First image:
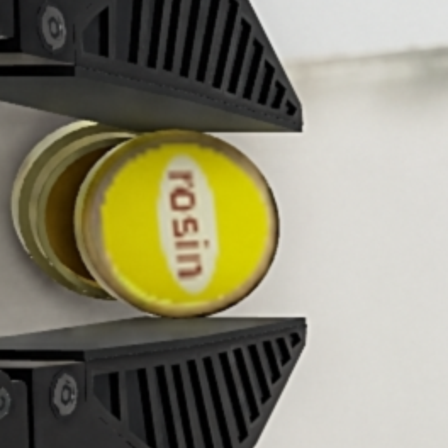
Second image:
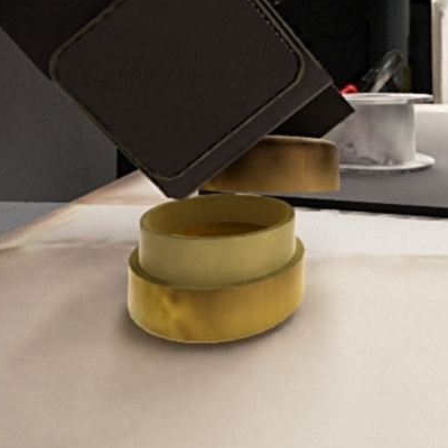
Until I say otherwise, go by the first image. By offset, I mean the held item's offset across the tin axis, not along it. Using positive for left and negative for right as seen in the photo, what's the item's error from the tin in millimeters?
-6 mm

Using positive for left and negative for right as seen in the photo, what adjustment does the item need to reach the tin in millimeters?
+6 mm

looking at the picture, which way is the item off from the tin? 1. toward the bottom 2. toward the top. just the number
1

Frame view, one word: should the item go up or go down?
up

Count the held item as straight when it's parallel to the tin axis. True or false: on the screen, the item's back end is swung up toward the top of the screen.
True

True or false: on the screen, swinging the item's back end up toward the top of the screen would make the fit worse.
True
